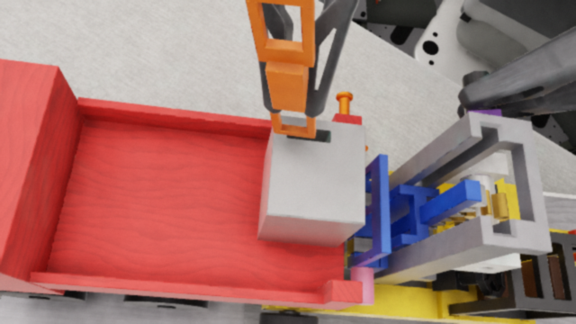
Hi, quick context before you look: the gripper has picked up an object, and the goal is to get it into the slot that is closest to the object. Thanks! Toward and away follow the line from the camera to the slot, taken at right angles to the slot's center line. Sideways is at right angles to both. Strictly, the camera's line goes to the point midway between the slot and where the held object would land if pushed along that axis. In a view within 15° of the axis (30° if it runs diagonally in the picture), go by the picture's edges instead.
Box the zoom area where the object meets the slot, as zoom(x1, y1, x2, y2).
zoom(220, 50, 370, 200)
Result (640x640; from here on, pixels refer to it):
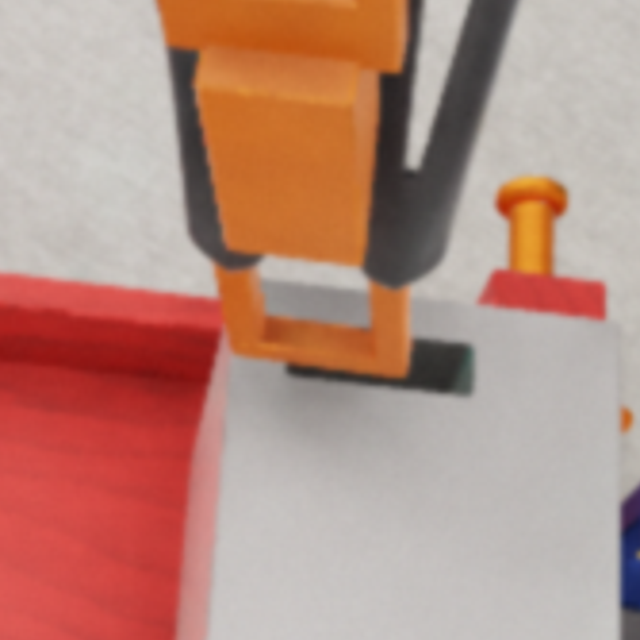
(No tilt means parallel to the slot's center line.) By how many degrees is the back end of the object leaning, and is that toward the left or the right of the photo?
10.5°, toward the left.
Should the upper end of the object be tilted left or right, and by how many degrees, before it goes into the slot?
Right, 10.5 degrees
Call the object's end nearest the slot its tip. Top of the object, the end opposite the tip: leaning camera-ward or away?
Camera-ward
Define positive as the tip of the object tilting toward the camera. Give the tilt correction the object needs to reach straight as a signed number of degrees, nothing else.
4.3
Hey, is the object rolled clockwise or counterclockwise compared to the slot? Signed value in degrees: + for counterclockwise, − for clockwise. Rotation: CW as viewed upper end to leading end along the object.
-6.2
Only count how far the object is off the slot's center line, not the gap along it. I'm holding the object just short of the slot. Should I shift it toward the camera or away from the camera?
I should shift it away from the camera.
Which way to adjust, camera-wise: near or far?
Far.
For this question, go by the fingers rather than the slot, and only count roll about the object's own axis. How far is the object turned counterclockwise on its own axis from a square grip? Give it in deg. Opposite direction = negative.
-0.9
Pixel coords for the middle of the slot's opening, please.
(380, 359)
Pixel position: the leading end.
(320, 352)
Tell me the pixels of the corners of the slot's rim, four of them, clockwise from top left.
(288, 322), (474, 345), (473, 397), (284, 375)
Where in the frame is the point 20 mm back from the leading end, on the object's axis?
(308, 241)
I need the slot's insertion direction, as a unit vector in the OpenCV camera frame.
[-0.14, 0.36, 0.92]
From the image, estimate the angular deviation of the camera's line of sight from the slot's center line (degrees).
26.7
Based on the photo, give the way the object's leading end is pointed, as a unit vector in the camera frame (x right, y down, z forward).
[0.06, 0.36, 0.93]
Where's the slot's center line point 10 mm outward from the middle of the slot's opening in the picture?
(401, 311)
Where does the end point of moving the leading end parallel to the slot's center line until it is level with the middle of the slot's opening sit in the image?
(305, 395)
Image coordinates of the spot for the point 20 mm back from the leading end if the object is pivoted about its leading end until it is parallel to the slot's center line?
(360, 240)
